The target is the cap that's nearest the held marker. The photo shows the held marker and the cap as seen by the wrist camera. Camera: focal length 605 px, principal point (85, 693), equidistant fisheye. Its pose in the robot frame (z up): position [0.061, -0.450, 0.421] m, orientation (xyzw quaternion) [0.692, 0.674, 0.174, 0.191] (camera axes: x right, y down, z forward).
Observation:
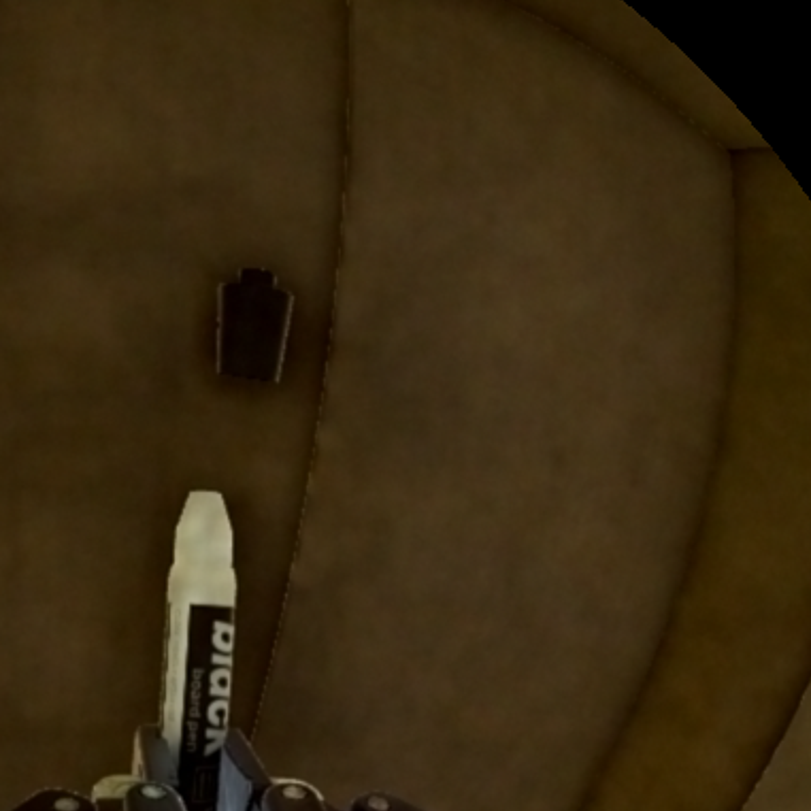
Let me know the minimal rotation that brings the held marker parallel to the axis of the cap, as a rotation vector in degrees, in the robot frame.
[2, 21, -1]
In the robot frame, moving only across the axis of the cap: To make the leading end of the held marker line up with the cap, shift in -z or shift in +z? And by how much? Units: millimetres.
Can't tell exactly from this view: probably between 6.0 mm -z and 3.0 mm +z. A closer look or another angle would help.
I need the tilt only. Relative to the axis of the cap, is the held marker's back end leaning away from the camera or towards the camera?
towards
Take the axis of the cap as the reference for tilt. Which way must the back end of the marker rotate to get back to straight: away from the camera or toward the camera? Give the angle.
Away from the camera, 21°
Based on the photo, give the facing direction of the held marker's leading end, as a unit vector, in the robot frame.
[-0.93, 0.07, -0.36]
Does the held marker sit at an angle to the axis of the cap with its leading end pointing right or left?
left
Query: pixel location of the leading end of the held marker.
(205, 494)
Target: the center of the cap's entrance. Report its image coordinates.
(247, 376)
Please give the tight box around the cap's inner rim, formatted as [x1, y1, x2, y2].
[218, 372, 276, 381]
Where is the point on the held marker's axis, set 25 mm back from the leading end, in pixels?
(201, 590)
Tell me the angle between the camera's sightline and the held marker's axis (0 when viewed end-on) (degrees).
79
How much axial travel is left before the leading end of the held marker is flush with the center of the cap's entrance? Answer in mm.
31.8 mm
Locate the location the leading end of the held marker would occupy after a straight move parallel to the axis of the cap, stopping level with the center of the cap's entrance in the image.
(219, 372)
